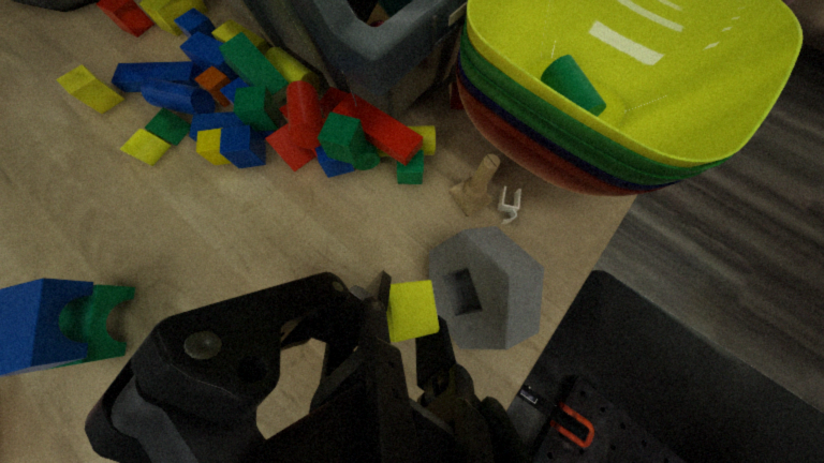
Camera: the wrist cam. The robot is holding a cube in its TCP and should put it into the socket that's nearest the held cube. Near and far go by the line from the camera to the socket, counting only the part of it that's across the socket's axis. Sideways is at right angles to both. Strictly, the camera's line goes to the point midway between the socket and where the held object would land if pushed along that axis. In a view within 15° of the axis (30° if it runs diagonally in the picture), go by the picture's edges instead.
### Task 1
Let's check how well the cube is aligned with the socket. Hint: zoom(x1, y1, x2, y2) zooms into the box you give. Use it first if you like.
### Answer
zoom(390, 210, 550, 370)
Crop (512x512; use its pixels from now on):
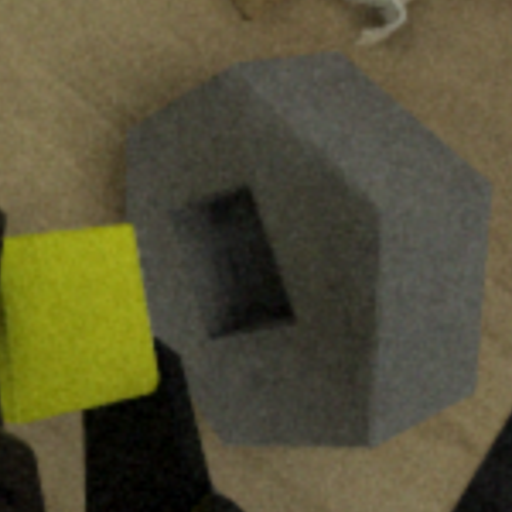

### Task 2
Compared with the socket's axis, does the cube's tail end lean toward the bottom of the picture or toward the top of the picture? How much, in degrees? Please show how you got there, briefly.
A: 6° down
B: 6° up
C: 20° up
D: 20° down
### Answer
Leading end at [108, 309]
20 mm back along its center line: [17, 324]
If it were straight, that would be at [20, 336]
The difference has a component of 12.0 px toward the top of the picture
At about 5.61 px/mm, that's 12.0 / 5.61 = 2.1 mm
Its tail end leans asin(2.1 / 20) = 6° that way, so its leading end points toward the bottom of the picture
So: B

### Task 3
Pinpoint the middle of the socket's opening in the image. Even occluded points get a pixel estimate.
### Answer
[227, 263]

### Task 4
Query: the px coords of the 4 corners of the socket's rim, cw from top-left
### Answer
[168, 211], [247, 178], [297, 324], [208, 340]

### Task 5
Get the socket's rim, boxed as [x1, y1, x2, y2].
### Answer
[168, 178, 297, 340]

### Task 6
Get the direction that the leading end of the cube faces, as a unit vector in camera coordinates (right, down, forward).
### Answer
[0.87, 0.01, 0.49]

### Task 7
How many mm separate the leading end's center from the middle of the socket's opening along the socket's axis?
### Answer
33.2 mm

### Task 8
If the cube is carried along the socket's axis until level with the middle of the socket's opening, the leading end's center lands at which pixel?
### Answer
[229, 271]
